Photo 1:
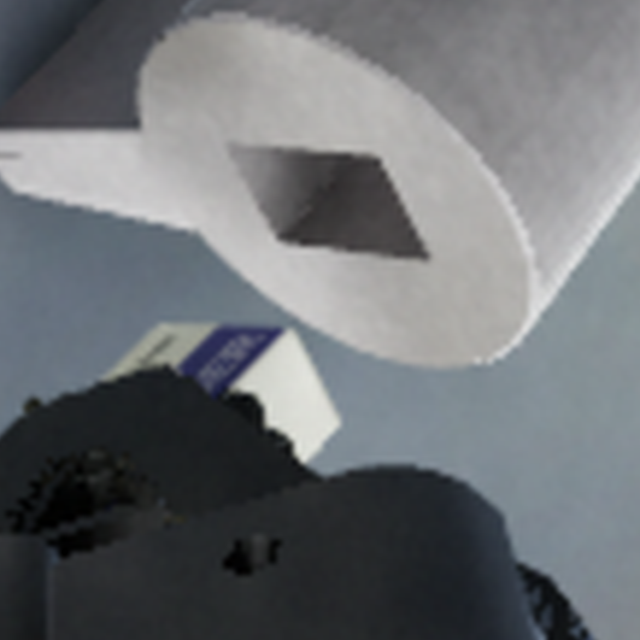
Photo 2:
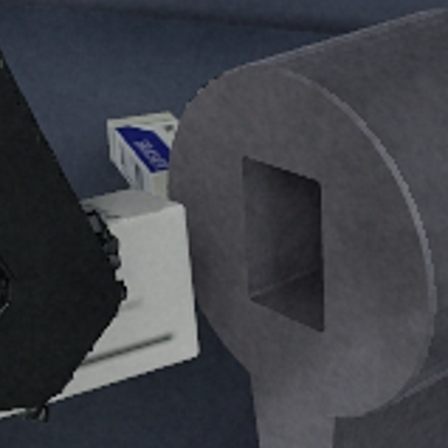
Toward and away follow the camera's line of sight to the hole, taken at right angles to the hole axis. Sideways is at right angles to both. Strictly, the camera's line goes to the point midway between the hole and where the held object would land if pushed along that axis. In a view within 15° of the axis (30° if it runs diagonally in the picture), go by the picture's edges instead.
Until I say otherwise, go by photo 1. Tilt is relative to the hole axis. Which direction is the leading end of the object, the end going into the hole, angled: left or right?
right
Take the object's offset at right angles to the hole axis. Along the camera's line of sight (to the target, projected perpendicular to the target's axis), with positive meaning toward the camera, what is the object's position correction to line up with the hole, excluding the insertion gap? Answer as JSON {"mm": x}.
{"mm": -1.6}
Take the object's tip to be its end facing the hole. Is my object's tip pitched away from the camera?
Yes.
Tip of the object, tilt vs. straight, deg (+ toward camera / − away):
-6°
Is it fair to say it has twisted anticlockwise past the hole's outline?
Yes
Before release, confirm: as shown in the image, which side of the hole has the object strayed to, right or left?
Right
